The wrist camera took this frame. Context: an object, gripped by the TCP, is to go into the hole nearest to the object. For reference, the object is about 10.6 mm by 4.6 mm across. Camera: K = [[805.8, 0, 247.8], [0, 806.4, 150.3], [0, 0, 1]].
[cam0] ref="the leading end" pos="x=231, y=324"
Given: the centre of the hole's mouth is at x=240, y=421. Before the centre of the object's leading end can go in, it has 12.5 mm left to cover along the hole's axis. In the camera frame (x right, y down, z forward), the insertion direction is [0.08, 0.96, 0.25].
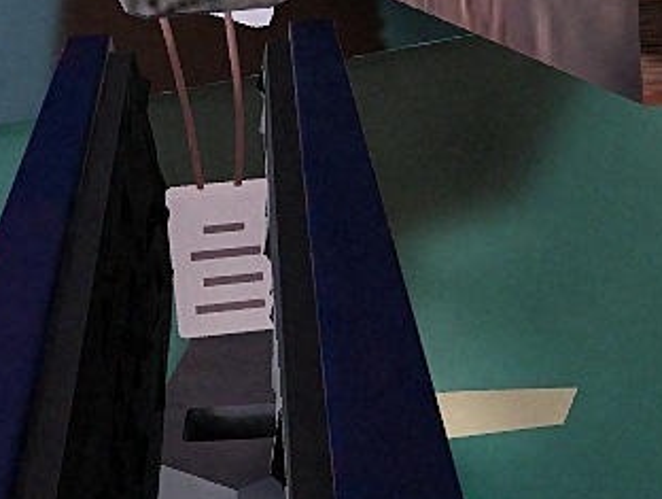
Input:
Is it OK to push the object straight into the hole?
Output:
No. Roll the object 7° clockwise, as seen from its tail end. Move the object 2.1 mm away from the camera. Then guide it straight in.
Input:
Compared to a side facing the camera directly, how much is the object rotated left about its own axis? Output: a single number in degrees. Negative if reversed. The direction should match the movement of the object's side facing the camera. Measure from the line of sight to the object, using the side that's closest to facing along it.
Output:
-2
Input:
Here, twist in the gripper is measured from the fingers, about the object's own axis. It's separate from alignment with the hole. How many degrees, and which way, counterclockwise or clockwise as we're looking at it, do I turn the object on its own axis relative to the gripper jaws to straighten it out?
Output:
7 degrees clockwise
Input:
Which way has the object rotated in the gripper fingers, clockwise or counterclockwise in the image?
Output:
Counterclockwise
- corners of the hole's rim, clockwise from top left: x=187, y=407, x=297, y=401, x=299, y=436, x=180, y=442
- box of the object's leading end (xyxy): [178, 309, 285, 341]
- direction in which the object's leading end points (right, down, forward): [0.07, 0.96, 0.26]
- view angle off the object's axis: 63°
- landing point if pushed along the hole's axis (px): x=241, y=432
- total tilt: 0°
